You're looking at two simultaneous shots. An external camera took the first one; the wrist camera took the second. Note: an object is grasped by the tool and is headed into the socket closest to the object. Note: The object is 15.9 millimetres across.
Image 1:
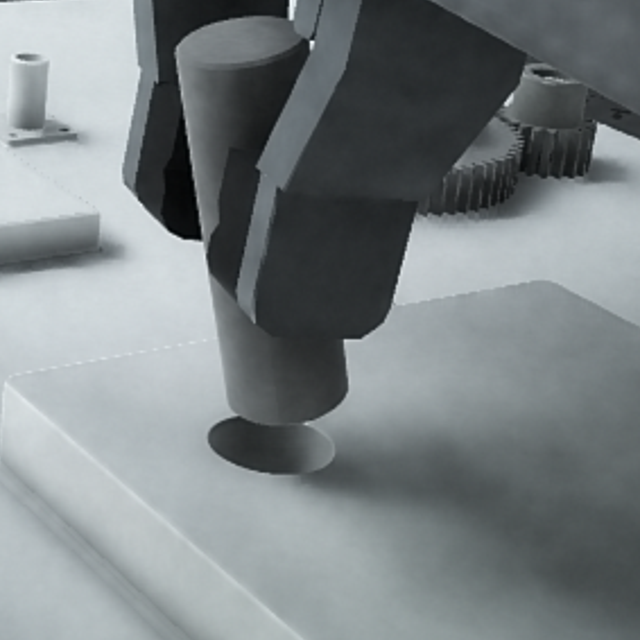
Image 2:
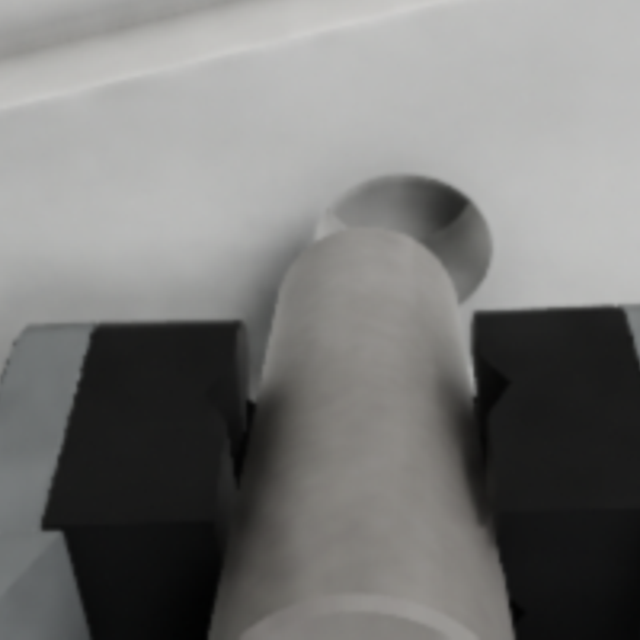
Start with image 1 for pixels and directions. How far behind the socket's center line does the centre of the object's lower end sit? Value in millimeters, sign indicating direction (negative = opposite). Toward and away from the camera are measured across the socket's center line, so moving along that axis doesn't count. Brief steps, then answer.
Image 1: leading end at (287, 394), socket at (271, 443)
Image 2: leading end at (367, 311), socket at (402, 252)
Let g be the gap along the axis, d the offset away from image 1's camera, and s the offset to the right in image 1
s ≈ 1.3 mm
In image 1 it looks 6.5 mm out along the axis: 0.89 g + 0.45 d = 6.5
In image 2 it looks -3.4 mm across the axis (right is positive): 0.88 d - 0.47 s = -3.4
Solving: g = 8.9 mm, d = -3.2 mm
So: -3.2
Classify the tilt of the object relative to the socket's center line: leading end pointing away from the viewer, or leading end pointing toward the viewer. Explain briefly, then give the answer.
If it were straight, the object would be seen about 65° from end-on
It's seen about 59° from end-on
Its rear end leans 65 - 59 = 6° toward the viewer, so its leading end points away from the viewer
So: away
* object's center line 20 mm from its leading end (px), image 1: (270, 258)
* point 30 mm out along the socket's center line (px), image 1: (298, 233)
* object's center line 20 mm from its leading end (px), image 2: (365, 429)
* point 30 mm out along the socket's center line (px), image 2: (416, 502)
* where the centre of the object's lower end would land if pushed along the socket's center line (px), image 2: (366, 251)
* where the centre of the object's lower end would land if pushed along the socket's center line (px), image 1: (279, 455)
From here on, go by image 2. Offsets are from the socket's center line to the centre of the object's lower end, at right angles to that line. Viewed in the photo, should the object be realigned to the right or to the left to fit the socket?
Right
